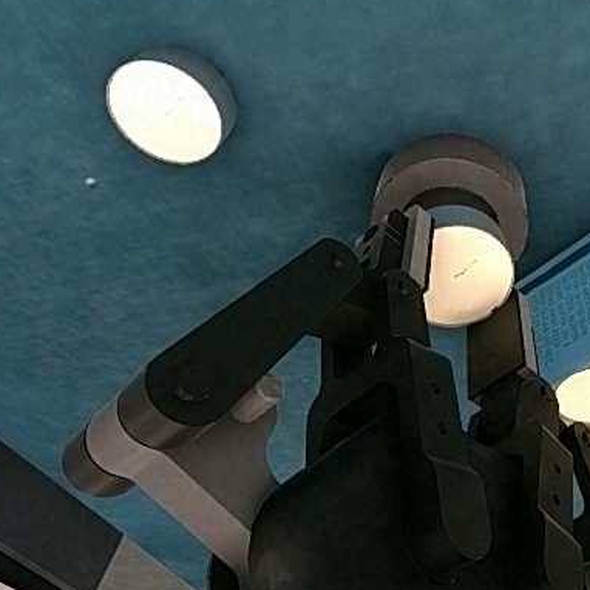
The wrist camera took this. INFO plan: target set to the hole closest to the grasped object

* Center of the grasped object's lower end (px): (451, 255)
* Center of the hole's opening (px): (449, 230)
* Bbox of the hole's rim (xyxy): [398, 186, 499, 270]
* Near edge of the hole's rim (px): (452, 186)
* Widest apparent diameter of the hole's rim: 101 px
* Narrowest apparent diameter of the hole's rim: 83 px
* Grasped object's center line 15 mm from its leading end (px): (455, 278)
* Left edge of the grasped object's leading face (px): (394, 254)
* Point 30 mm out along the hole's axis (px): (445, 278)
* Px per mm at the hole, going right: 2.5
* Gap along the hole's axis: 31.7 mm
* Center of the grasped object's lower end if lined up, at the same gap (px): (445, 281)
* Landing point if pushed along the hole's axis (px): (455, 206)
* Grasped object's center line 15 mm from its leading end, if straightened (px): (449, 283)

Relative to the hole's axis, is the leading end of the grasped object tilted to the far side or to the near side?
Far side

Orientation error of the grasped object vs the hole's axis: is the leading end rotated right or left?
Left

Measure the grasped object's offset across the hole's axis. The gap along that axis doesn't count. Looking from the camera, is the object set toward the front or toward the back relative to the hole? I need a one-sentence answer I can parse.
It is set toward the front.
